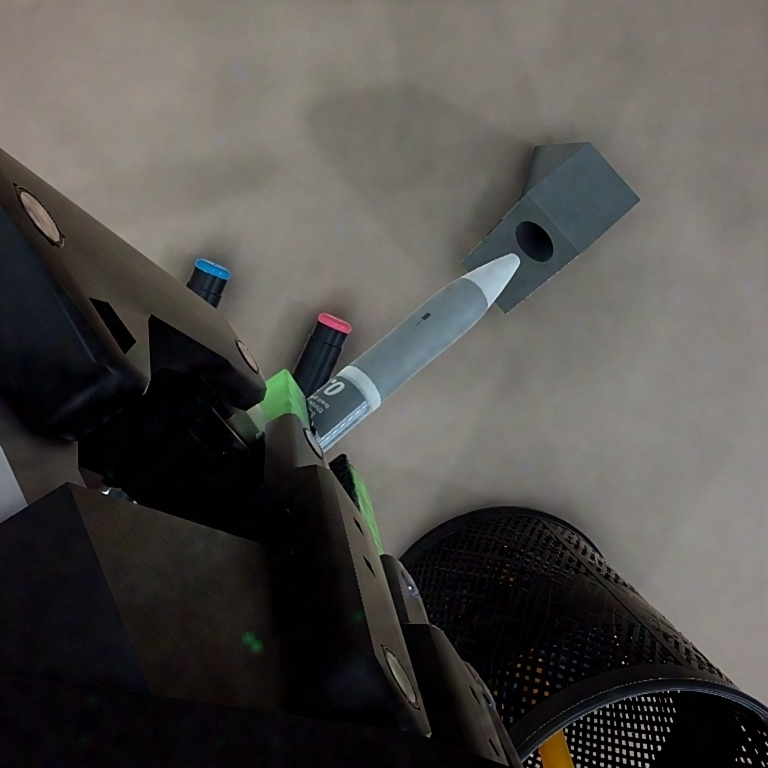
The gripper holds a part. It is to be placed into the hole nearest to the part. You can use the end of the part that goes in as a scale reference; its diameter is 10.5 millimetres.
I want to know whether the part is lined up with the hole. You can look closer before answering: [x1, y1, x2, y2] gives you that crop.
[410, 160, 610, 360]
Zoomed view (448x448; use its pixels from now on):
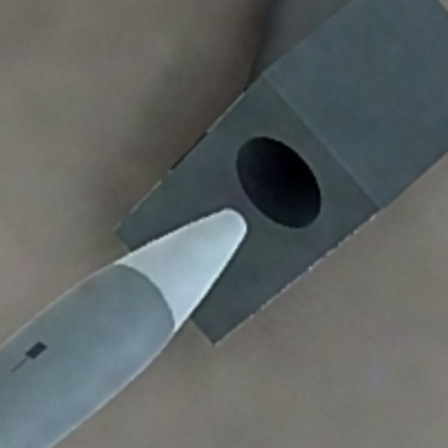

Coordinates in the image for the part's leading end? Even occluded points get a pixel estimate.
[234, 222]

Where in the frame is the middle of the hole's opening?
[278, 183]

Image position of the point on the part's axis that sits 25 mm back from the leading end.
[75, 356]

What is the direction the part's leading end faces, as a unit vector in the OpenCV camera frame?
[0.69, -0.59, 0.42]

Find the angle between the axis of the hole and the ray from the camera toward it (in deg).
52°

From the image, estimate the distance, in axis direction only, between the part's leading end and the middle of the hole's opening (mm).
9.9 mm

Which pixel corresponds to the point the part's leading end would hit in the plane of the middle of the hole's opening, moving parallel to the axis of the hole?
[292, 172]

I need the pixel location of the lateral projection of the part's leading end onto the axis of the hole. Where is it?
[220, 232]

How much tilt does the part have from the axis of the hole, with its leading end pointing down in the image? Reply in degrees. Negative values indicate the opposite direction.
1

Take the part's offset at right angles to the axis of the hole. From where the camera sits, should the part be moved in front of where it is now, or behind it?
behind

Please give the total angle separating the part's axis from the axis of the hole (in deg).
1°
